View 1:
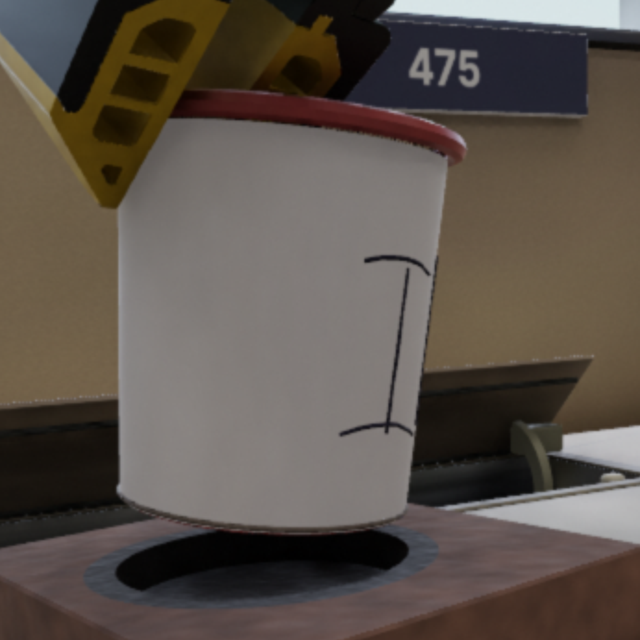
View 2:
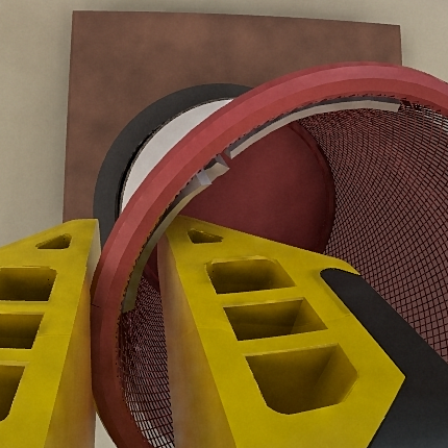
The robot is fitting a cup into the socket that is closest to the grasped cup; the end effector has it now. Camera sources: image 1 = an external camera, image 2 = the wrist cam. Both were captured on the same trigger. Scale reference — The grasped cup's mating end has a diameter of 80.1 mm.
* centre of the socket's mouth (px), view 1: (264, 556)
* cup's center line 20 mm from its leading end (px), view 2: (246, 225)
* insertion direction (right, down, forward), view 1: [0.05, 0.97, 0.22]
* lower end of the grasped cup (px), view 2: (232, 211)
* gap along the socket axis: 14.8 mm
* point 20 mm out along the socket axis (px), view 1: (258, 485)
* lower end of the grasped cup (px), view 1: (264, 501)

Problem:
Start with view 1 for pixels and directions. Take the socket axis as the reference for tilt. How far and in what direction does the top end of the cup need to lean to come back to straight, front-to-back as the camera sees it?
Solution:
1.8° away from the camera

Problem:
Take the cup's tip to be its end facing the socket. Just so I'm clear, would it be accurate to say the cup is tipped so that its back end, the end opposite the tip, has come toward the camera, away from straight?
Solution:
Yes
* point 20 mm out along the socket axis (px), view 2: (226, 218)
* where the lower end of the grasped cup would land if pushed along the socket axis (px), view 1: (268, 553)

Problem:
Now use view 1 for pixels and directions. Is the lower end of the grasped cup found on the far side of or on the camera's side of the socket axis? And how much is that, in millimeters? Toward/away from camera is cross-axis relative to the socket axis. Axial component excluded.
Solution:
3.1 mm to the far side
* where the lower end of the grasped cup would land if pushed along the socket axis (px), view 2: (227, 206)
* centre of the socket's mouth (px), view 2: (219, 211)
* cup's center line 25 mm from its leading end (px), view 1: (270, 412)

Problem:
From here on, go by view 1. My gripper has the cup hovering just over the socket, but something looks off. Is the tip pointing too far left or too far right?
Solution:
Too far left.

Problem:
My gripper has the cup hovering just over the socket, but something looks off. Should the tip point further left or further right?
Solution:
Further right.

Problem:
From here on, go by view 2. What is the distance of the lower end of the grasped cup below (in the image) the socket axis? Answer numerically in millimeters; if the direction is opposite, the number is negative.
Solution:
-1.8

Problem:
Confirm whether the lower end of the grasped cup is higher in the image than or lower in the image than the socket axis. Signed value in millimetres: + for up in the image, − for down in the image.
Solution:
1.8
